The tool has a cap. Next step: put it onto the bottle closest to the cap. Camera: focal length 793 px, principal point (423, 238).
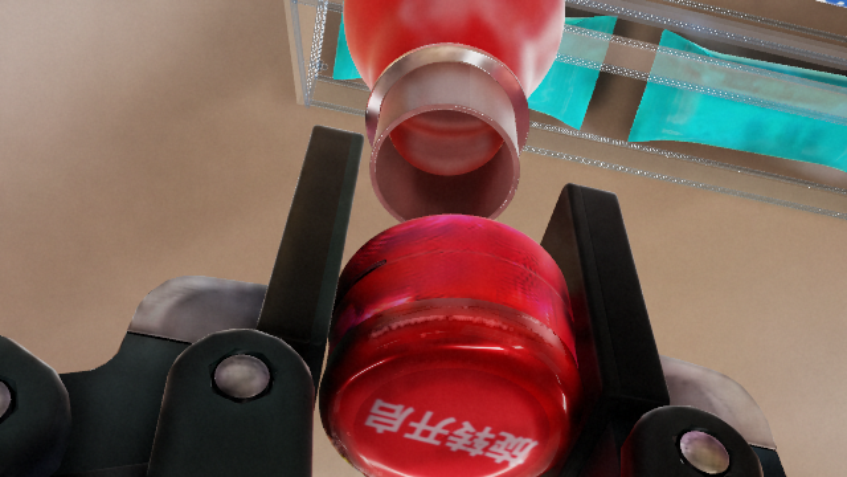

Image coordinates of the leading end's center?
(451, 303)
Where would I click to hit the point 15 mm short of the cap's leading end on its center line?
(451, 401)
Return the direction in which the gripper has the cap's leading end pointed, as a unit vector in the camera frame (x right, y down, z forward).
[0.03, -0.63, 0.78]
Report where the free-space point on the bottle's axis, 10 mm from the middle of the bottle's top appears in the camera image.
(442, 207)
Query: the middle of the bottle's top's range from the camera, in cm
12.5 cm
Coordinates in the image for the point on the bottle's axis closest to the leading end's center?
(436, 307)
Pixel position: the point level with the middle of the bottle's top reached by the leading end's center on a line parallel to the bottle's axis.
(455, 170)
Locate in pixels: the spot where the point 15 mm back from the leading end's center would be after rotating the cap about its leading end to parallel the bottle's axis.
(447, 392)
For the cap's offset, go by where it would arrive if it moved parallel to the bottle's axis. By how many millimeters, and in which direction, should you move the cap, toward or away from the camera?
0.7 mm away from the camera
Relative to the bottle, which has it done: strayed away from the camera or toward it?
toward
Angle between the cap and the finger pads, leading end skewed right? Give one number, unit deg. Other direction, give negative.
-1
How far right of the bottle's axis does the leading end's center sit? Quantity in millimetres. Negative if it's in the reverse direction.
+1.8
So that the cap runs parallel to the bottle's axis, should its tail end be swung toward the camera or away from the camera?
Toward
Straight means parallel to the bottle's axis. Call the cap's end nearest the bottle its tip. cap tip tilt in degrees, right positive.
-2
